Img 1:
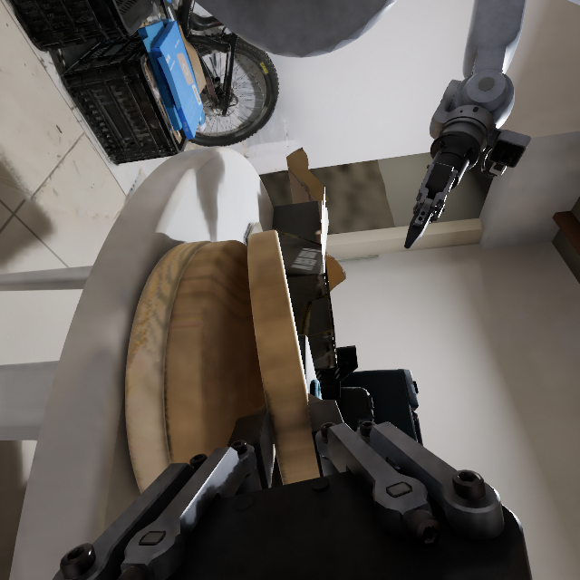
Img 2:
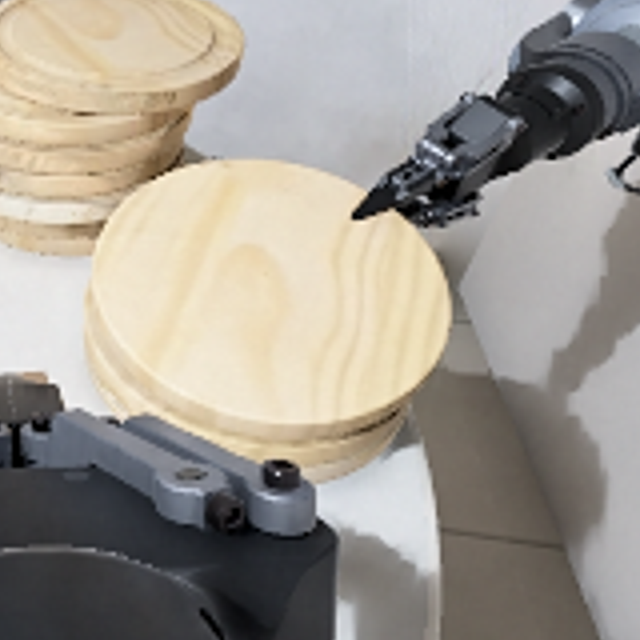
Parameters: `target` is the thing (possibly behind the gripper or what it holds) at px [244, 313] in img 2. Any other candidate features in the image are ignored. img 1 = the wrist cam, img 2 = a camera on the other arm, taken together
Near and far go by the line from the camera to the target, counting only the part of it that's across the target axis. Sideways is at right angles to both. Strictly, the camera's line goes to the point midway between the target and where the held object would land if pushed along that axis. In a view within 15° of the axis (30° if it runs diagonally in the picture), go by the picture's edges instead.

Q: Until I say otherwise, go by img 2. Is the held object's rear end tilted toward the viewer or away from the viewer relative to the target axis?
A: Toward
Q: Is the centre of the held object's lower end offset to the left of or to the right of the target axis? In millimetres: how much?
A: Right, 4 mm
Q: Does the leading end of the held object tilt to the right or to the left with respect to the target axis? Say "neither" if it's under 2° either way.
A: neither
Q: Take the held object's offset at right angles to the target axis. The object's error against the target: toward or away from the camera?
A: Away
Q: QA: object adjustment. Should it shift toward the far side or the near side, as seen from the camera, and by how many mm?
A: Near side, 2 mm
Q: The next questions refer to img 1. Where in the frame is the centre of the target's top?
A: [253, 372]
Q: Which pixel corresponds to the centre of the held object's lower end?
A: [277, 369]
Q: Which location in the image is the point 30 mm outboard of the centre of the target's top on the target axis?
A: [291, 369]
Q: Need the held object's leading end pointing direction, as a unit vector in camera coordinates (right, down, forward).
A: [-0.98, 0.19, 0.00]
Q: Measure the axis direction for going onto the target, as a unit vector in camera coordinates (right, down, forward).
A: [-0.99, 0.09, 0.13]
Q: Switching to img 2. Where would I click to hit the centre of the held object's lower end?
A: [258, 290]
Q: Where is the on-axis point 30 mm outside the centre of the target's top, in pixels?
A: [253, 278]
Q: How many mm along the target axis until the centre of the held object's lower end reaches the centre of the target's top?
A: 20 mm
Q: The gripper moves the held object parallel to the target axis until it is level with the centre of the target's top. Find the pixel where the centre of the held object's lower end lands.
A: [251, 313]
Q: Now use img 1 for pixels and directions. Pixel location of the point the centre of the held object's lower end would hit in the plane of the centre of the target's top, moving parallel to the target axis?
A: [252, 370]
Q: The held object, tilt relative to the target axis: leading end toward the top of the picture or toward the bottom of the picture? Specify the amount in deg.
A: Down, 7°
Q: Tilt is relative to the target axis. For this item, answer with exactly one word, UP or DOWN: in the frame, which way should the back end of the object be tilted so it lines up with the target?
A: DOWN
